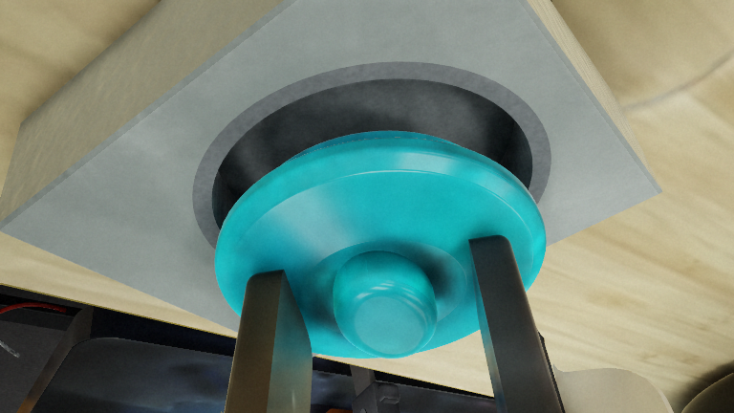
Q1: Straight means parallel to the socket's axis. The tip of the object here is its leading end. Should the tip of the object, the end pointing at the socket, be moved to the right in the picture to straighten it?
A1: No
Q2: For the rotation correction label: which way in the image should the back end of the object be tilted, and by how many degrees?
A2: Right, 2.2°
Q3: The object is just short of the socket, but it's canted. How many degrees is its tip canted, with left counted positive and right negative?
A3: -2.2°
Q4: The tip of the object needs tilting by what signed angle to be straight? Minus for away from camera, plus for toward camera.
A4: +5.4°
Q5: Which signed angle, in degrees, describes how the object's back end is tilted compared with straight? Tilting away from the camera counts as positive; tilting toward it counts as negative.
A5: -5.4°
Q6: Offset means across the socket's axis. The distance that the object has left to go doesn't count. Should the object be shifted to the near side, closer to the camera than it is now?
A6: Yes
